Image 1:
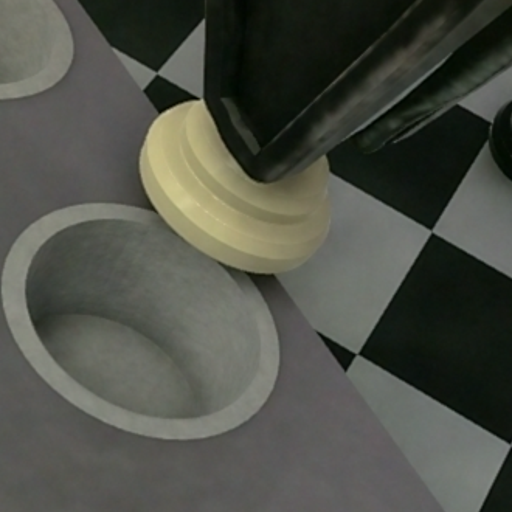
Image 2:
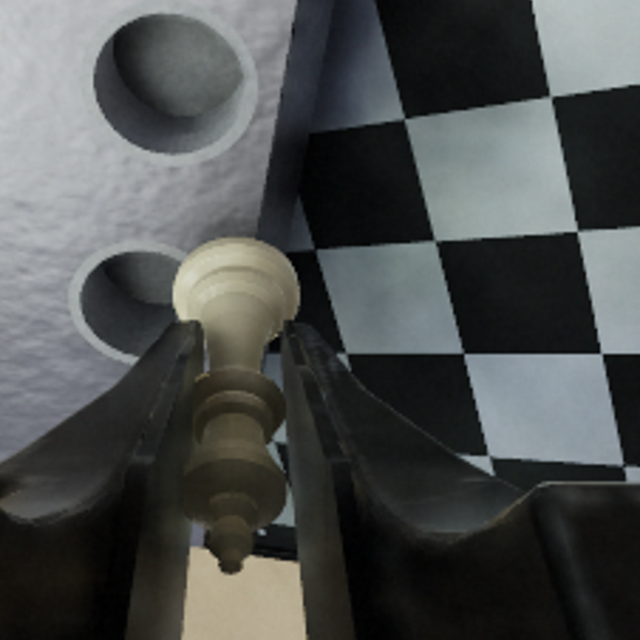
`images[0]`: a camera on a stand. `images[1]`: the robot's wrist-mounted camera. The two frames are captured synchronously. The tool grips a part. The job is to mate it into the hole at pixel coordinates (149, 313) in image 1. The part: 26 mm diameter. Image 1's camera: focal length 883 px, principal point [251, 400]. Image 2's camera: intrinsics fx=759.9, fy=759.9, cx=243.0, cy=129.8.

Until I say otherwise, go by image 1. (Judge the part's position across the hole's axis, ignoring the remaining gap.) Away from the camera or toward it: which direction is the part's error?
Away from the camera.
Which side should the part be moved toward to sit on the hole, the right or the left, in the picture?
left
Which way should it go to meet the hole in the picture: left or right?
Left
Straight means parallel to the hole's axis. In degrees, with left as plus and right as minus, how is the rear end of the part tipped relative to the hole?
-2°
